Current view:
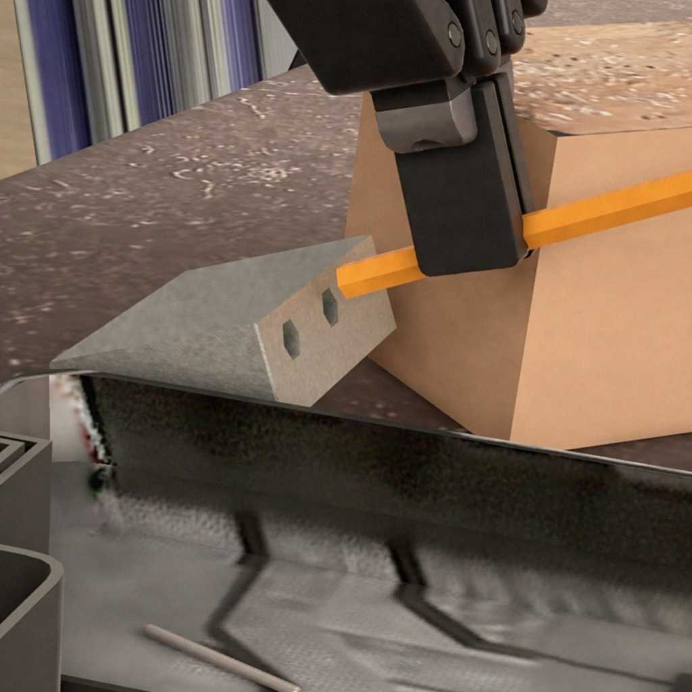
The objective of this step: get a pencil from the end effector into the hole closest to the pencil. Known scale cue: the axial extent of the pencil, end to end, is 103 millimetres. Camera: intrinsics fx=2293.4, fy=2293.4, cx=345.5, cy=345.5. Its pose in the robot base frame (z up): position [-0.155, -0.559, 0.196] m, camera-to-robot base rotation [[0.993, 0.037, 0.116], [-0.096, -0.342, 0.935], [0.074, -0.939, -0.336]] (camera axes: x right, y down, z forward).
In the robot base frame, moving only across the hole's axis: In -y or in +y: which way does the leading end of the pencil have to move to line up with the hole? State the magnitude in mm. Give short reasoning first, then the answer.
Move down in the image ≈ 4.9 mm, along [0.23, -0.33, -0.92]
Move away from the camera ≈ 6.3 mm, along [0.48, 0.86, -0.19]
y: 4.9 × -0.33 + 6.3 × 0.86 = 3.8 mm
Answer: +y, 3.8 mm
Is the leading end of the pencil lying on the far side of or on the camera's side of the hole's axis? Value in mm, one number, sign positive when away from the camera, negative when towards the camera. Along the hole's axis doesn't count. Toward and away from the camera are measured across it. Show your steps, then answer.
Leading end at (344, 281), hole at (330, 307)
Gap along the axis ≈ 7.1 mm
Pushed straight in, it lands at (314, 287)
Its miss has a component of 11.5 px towards the camera
Scale that way ≈ 1.83 px/mm
Offset = 11.5 / 1.83 = 6.3 mm
Answer: -6.3
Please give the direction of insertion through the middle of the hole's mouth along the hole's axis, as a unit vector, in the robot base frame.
[-0.85, 0.39, -0.35]
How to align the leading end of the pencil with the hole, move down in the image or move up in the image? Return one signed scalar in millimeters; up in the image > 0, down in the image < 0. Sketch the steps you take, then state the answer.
Leading end at (344, 281), hole at (330, 307)
Gap along the axis ≈ 7.1 mm
Pushed straight in, it lands at (314, 287)
Its miss has a component of 22.7 px up in the image
Scale that way ≈ 4.62 px/mm
Offset = 22.7 / 4.62 = 4.9 mm
Answer: -4.9
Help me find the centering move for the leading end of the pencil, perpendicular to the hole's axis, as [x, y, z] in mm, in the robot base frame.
[4.1, 3.8, -5.7]
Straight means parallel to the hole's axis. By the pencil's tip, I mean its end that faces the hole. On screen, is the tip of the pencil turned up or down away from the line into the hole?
down
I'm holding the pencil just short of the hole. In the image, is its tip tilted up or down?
Down
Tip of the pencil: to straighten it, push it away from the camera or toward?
Toward
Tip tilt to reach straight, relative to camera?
3° toward the camera.
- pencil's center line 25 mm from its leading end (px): (449, 253)
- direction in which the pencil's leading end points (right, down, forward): [-0.87, 0.22, 0.43]
